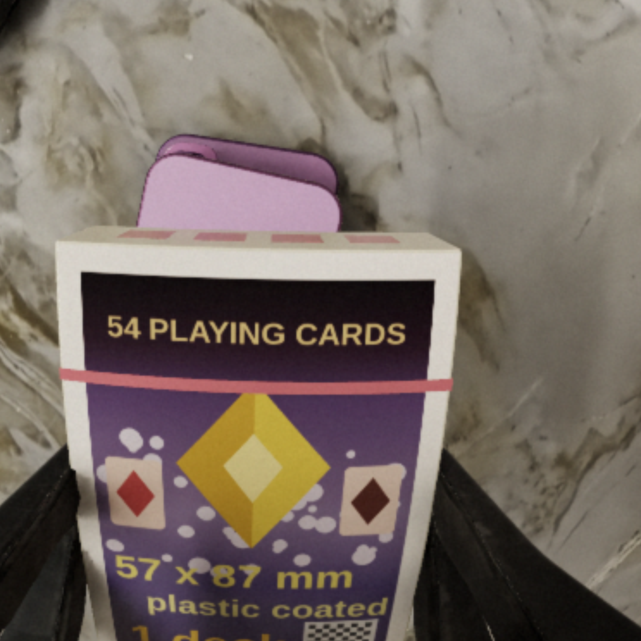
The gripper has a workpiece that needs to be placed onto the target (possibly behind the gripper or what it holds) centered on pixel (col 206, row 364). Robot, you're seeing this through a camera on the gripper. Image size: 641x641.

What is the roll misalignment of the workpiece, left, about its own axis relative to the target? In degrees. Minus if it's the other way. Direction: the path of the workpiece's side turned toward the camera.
11

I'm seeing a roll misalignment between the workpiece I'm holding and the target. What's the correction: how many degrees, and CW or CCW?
11° CW

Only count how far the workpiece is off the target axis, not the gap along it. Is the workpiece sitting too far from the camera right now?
No

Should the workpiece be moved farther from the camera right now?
Yes

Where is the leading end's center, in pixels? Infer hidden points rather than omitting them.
(255, 459)

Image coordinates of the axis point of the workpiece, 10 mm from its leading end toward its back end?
(253, 486)

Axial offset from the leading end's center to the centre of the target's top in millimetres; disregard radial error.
98.5 mm

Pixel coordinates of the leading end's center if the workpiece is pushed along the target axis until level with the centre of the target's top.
(266, 323)

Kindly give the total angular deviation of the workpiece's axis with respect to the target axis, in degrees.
1°
